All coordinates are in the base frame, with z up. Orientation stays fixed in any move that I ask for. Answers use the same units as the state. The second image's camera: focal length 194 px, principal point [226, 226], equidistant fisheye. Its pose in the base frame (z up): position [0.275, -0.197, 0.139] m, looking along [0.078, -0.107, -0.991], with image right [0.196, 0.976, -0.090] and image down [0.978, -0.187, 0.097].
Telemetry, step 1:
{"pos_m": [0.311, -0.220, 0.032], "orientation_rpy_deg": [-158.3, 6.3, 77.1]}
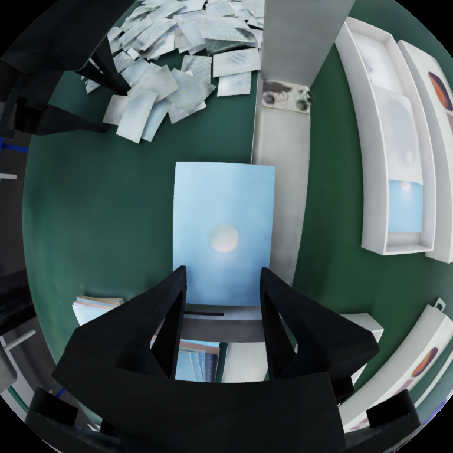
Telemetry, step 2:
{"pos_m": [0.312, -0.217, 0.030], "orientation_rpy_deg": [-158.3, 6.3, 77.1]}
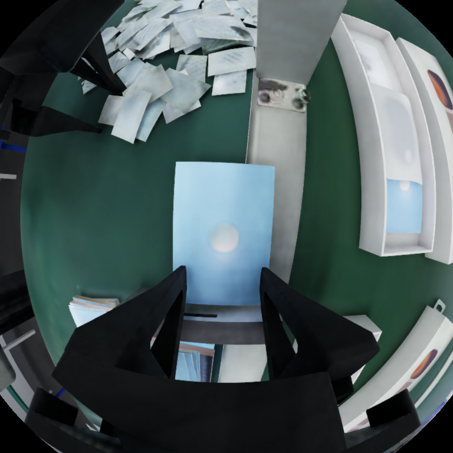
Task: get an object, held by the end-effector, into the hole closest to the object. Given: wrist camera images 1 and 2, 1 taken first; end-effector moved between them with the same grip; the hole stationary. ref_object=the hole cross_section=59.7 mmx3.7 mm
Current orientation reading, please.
[-158.3, 6.3, 77.1]
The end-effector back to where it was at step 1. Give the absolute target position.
[0.311, -0.220, 0.032]
